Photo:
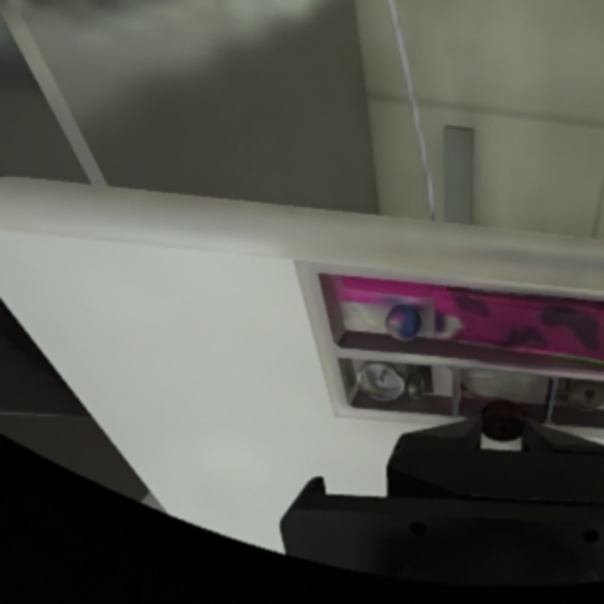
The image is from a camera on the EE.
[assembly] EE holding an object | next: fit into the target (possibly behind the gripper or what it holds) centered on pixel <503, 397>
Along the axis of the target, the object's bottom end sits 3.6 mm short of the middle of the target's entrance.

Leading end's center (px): (503, 414)
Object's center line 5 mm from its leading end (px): (503, 422)
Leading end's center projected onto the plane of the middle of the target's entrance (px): (503, 409)
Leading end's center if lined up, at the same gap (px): (503, 402)

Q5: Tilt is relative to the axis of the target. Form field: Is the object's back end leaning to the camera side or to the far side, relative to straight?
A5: The back end leans 5.9° to the far side.

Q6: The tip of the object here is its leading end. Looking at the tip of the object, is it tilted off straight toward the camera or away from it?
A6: Toward

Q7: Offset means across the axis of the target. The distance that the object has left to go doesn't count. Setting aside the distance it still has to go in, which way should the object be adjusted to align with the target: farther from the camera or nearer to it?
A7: Nearer

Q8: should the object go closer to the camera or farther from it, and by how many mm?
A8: closer to the camera, 8 mm

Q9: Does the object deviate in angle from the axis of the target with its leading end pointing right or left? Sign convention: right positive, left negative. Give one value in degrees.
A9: -0.4

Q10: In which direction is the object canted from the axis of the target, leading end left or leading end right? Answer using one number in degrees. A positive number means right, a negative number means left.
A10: -0.4
